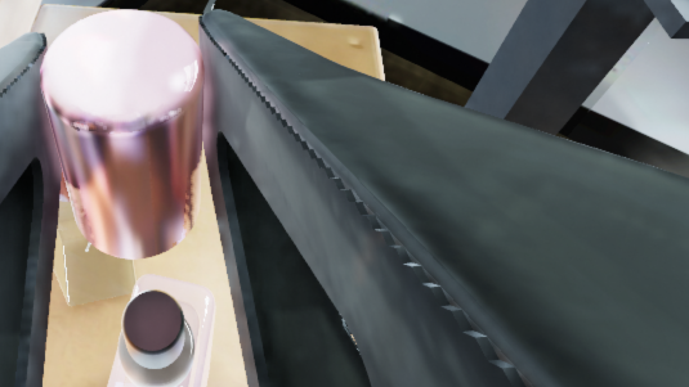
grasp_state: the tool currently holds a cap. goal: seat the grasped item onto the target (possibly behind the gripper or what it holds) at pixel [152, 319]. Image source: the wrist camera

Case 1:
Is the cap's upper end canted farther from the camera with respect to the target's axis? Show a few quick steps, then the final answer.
If it were straight, the cap would be seen about 28° from end-on
It's seen about 31° from end-on
Its upper end leans 31 - 28 = 3° farther from the camera, so its lower end points closer to the camera
Answer: yes
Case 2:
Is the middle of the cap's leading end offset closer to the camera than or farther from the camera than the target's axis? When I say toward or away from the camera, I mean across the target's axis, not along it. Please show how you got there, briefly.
Lower end at (137, 200), target at (152, 319)
Gap along the axis ≈ 32.0 mm
Pushed straight on, it lands at (147, 280)
Its miss has a component of 40.1 px farther from the camera
Scale that way ≈ 5.47 px/mm
Offset = 40.1 / 5.47 = 7.3 mm
Answer: farther
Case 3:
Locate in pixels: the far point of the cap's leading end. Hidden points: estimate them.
(130, 149)
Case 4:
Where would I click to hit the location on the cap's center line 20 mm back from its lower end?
(127, 115)
